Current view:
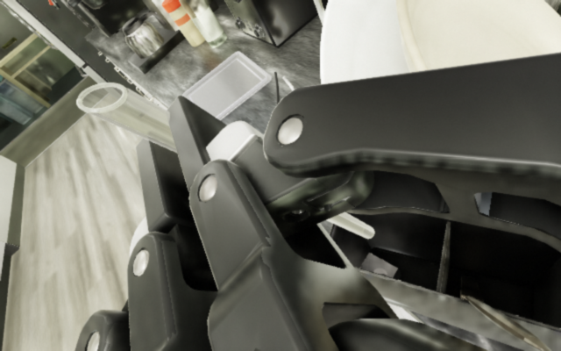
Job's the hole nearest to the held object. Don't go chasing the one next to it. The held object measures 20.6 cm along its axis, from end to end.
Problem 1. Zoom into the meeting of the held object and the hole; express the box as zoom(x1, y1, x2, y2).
zoom(320, 200, 440, 320)
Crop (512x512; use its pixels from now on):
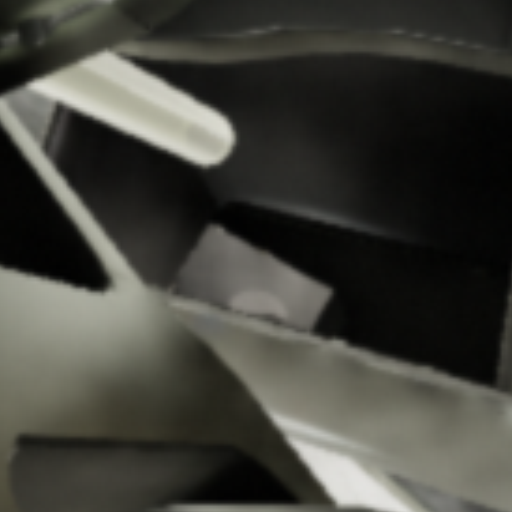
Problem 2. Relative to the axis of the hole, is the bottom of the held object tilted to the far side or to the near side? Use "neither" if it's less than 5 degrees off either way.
Far side
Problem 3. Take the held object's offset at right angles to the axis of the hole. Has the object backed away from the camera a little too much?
Yes
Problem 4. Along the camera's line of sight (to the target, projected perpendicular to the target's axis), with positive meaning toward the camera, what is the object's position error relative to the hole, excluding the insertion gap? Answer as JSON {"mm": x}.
{"mm": -3.2}
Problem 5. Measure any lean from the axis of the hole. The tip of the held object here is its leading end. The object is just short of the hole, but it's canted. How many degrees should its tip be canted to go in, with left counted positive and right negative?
+13°
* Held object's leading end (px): (206, 138)
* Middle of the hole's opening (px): (255, 318)
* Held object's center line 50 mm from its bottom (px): (101, 85)
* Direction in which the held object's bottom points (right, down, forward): [0.57, 0.32, 0.76]
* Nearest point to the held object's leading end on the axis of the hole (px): (168, 175)
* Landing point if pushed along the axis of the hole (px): (284, 289)
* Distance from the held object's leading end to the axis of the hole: 10.1 mm
